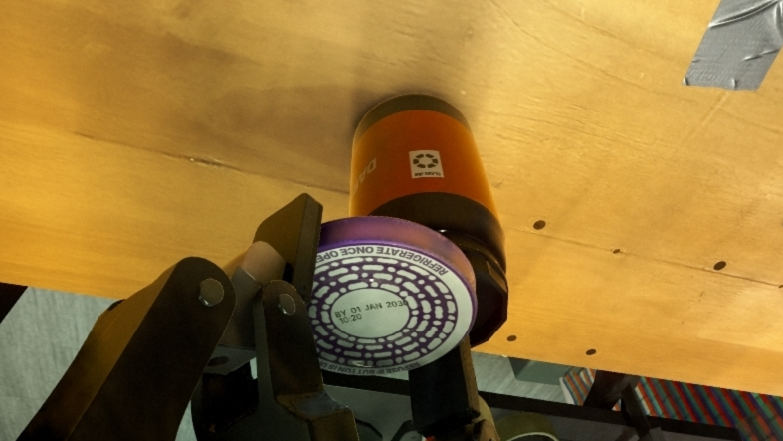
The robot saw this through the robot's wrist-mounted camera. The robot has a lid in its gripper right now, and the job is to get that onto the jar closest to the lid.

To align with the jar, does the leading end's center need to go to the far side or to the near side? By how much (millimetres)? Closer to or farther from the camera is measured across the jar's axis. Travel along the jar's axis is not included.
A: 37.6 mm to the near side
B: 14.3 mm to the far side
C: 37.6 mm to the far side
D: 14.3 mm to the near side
C

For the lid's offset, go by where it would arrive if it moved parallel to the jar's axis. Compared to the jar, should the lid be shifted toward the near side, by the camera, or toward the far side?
Toward the far side, 37.6 mm.

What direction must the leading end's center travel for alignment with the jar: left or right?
Right

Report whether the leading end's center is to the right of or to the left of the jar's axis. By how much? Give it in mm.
22.3 mm left

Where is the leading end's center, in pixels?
(370, 293)

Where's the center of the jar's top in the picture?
(435, 315)

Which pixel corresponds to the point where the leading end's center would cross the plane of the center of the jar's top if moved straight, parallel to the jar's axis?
(370, 252)

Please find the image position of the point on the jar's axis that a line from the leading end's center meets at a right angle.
(440, 356)

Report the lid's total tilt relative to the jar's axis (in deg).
1
